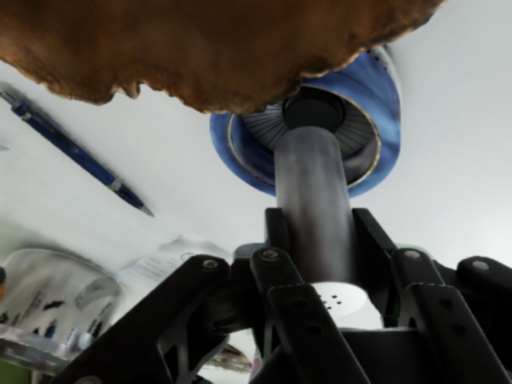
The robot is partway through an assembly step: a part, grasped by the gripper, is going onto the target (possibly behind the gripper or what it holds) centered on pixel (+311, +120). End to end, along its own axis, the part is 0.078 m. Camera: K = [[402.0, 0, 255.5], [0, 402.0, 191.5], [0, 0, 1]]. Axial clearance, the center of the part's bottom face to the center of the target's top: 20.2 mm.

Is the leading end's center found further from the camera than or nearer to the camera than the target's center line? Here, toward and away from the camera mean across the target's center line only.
Further

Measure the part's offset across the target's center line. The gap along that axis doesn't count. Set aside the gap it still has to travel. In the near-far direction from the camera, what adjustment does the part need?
Move it nearer the camera.

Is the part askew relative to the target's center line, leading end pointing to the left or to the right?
Left

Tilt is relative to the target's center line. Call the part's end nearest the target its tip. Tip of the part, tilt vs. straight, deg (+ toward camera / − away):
-3°

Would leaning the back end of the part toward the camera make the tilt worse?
Yes

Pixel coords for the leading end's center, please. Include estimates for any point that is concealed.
(306, 151)

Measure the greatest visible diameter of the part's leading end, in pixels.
65

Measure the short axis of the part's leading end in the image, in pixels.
46

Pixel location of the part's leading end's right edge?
(338, 152)

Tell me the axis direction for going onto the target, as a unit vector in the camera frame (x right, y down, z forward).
[0.21, -0.78, 0.59]

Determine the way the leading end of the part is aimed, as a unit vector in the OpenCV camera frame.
[0.00, -0.76, 0.64]

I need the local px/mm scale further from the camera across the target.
1.5

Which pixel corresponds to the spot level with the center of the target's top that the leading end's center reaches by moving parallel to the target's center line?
(311, 123)
